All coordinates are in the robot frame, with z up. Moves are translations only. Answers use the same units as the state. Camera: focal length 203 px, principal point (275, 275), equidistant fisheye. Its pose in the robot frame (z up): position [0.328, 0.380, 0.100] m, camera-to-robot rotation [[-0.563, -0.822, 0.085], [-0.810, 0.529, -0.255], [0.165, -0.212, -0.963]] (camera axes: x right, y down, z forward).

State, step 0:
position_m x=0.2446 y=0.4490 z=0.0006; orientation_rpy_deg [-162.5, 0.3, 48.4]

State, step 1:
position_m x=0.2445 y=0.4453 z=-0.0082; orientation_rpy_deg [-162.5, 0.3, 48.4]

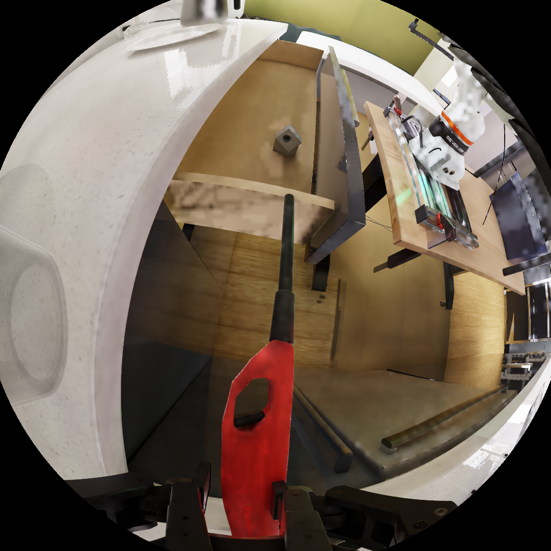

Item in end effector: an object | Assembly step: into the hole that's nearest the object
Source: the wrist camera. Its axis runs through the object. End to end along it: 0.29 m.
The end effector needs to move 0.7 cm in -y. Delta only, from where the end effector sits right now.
x=0.0000 y=-0.0070 z=0.0000
